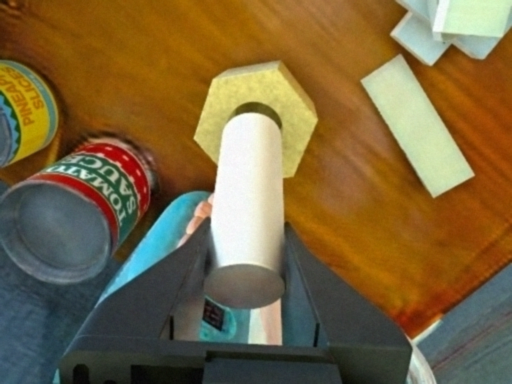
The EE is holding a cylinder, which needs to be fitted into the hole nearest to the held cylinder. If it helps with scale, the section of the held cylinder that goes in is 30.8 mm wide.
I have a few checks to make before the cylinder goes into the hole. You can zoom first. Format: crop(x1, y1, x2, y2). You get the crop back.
crop(110, 40, 420, 350)
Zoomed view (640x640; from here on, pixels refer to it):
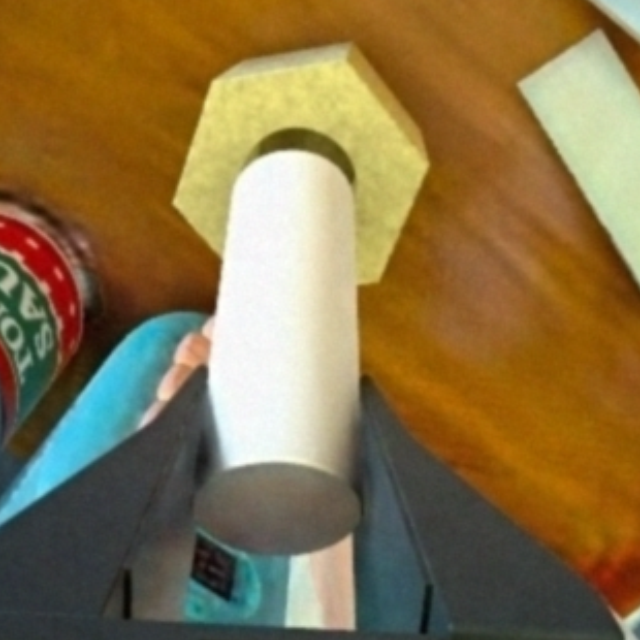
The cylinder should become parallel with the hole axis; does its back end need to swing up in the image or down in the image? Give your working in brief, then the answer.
Leading end at (292, 199)
50 mm back along its center line: (289, 343)
If it were straight, that would be at (268, 262)
The difference has a component of 86.7 px down in the image
At about 4.61 px/mm, that's 86.7 / 4.61 = 18.8 mm
Its back end leans asin(18.8 / 50) = 22° that way, so its leading end points up in the image
So: Up
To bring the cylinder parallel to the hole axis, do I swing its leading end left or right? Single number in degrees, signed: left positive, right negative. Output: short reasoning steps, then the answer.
Leading end at (292, 199)
50 mm back along its center line: (289, 343)
If it were straight, that would be at (268, 262)
The difference has a component of 17.7 px right
At about 4.92 px/mm, that's 17.7 / 4.92 = 3.6 mm
Its back end leans asin(3.6 / 50) = 4° that way, so its leading end points left
So: -4
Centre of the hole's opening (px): (298, 185)
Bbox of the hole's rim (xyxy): [240, 127, 356, 240]
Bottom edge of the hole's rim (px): (298, 241)
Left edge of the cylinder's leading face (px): (232, 201)
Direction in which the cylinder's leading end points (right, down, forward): [0.01, -0.69, 0.72]
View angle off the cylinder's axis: 36°
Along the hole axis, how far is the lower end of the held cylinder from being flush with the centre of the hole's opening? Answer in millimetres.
Hard to tell when looking along the axis: probably 5 to 29 mm. A look from the side would settle it.
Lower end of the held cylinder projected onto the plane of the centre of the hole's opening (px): (298, 184)
